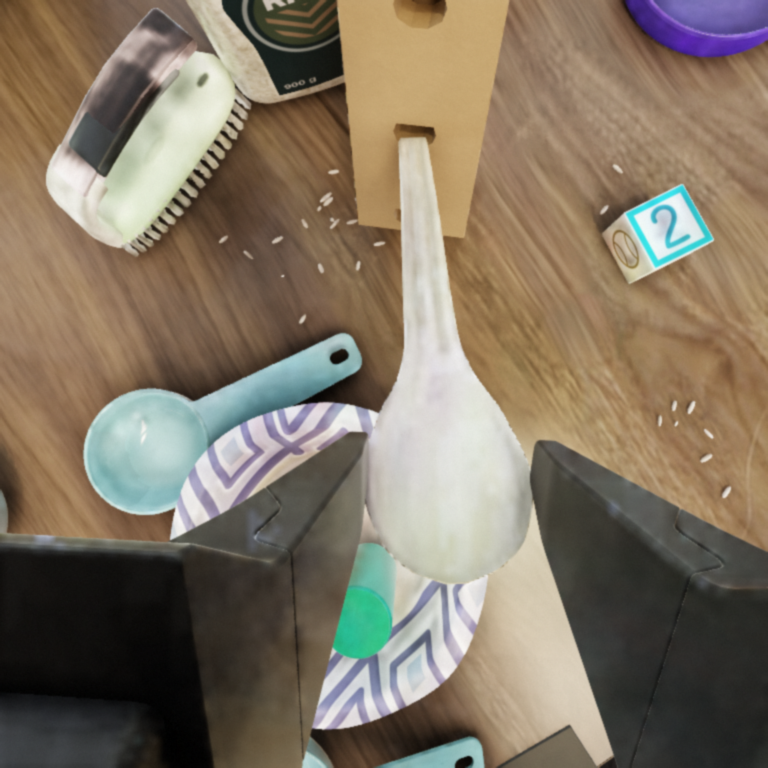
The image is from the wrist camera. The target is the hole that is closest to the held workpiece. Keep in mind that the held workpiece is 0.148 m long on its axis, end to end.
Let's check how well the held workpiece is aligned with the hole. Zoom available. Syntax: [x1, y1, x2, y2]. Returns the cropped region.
[350, 110, 500, 260]
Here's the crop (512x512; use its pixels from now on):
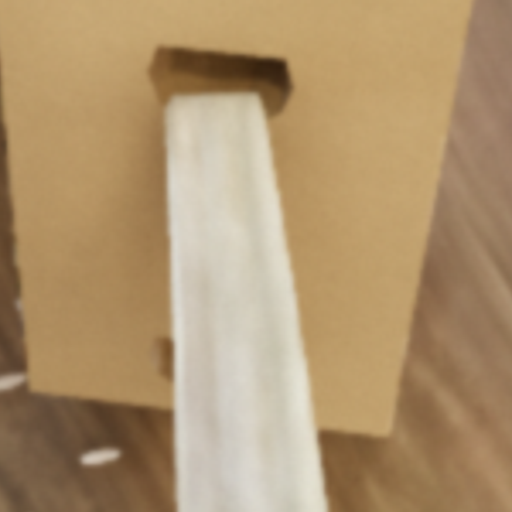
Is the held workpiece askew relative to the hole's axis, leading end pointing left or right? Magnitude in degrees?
Left, 11°
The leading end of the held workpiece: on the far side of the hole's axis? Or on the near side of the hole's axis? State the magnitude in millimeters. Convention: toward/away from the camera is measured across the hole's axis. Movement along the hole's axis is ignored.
Near side, 0.1 mm
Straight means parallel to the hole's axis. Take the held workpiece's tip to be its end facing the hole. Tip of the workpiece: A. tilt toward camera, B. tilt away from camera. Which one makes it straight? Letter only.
A
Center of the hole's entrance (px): (219, 89)
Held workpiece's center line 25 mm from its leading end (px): (230, 265)
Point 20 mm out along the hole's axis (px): (189, 231)
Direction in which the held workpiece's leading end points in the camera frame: [-0.03, -0.85, 0.52]
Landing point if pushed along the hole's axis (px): (218, 89)
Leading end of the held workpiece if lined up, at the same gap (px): (215, 109)
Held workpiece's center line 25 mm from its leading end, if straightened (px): (174, 289)
